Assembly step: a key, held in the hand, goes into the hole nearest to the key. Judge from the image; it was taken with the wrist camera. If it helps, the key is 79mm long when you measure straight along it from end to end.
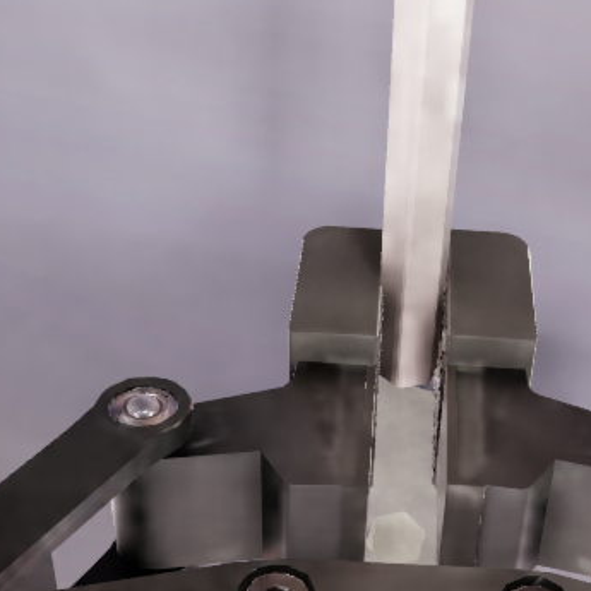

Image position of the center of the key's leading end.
(406, 369)
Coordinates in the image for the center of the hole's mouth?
(395, 538)
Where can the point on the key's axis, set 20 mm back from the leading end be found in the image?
(419, 202)
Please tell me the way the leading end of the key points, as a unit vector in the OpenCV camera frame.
[-0.06, 0.71, 0.70]
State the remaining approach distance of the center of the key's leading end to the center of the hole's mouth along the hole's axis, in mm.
34.1 mm
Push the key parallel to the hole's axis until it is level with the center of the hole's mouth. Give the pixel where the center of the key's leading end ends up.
(395, 508)
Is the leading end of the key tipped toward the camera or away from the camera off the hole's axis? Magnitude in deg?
Toward, 16 deg
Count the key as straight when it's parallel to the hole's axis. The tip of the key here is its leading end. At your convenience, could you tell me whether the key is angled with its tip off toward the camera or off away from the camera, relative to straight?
Toward
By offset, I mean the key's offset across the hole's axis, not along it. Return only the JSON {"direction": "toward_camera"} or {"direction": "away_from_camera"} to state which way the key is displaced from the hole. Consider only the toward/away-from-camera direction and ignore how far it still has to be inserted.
{"direction": "away_from_camera"}
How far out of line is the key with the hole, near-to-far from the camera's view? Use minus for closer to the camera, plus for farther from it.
+3.9 mm
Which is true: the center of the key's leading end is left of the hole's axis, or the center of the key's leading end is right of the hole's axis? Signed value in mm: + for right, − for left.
-0.3
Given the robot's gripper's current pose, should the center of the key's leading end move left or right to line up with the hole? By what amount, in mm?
Right, 0.3 mm
